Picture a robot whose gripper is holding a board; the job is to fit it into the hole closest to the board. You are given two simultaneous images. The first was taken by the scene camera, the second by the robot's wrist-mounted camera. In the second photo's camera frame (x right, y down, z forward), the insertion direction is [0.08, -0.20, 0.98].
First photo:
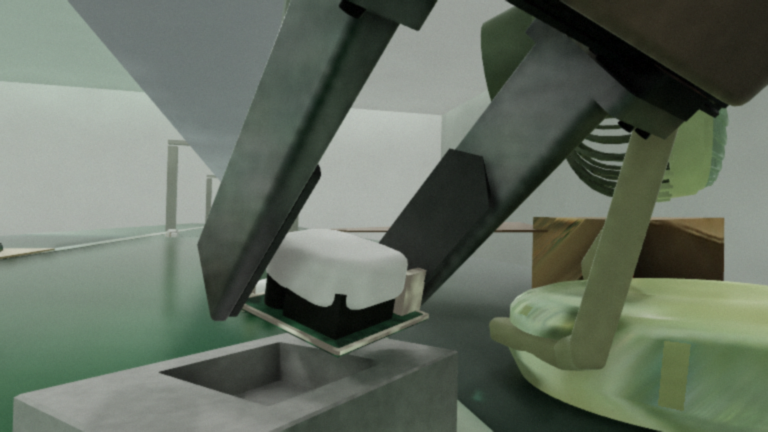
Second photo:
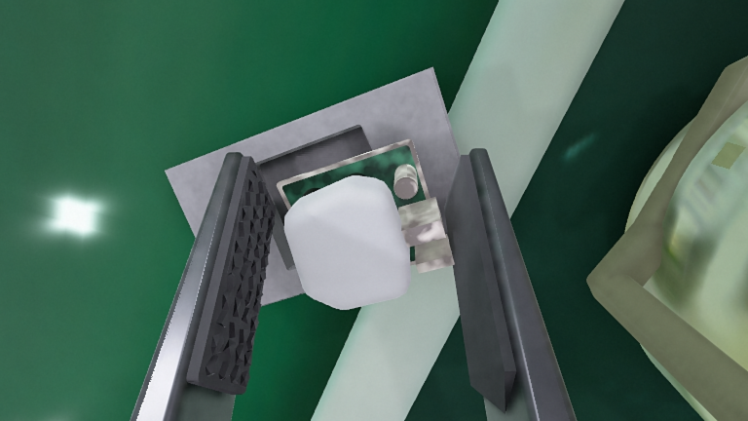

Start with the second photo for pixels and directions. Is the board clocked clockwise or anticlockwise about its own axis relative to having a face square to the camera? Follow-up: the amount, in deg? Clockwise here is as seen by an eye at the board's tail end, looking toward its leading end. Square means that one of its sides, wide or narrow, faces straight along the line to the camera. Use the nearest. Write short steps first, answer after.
Across its leading end, its midline runs from (303, 236) to (436, 197)
Square to the camera, that would run from (298, 202) to (435, 233)
So it's rolled about 31° anticlockwise
Final answer: Anticlockwise, 31°
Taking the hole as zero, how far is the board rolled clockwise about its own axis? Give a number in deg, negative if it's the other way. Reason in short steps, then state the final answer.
Across its leading end, its midline runs from (303, 236) to (436, 197)
Matched to the hole, that would run from (304, 236) to (435, 196)
So it's rolled about 1° clockwise
Final answer: 1
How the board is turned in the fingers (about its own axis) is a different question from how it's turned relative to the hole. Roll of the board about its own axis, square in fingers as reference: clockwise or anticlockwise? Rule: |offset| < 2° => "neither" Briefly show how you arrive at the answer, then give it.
Across its leading end, its midline runs from (303, 236) to (436, 197)
Square in the fingers, that would run from (297, 216) to (438, 219)
So it's rolled about 19° anticlockwise
Final answer: Anticlockwise
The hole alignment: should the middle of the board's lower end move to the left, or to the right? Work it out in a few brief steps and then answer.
Leading end at (367, 217), hole at (324, 200)
Gap along the axis ≈ 13.4 mm
Pushed straight in, it lands at (370, 209)
Its miss has a component of 46.6 px to the right
Scale that way ≈ 2.91 px/mm
Offset = 46.6 / 2.91 = 16.0 mm
Final answer: Left
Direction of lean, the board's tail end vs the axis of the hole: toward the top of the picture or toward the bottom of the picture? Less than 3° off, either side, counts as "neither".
Down
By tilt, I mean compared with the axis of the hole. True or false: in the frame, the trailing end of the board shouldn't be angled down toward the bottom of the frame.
True
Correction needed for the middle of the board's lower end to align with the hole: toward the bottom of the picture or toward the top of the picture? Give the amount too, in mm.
Up, 2.7 mm
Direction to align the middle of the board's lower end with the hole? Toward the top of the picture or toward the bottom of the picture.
Up
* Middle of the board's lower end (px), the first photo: (335, 312)
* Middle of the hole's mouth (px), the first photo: (277, 366)
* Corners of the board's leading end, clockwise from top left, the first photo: (230, 305), (334, 280), (432, 318), (337, 359)
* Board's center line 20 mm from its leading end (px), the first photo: (346, 243)
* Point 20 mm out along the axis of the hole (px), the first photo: (279, 291)
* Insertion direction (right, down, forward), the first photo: [-0.02, 1.00, -0.01]
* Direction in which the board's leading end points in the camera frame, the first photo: [-0.15, 0.97, 0.17]
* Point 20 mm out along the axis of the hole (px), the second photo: (308, 212)
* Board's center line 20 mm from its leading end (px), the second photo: (359, 252)
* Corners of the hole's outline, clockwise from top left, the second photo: (244, 166), (365, 121), (404, 234), (287, 271)
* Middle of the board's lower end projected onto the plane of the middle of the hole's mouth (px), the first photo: (334, 360)
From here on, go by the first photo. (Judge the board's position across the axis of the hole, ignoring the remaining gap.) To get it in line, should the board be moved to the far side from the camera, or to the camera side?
To the camera side, 5.3 mm.
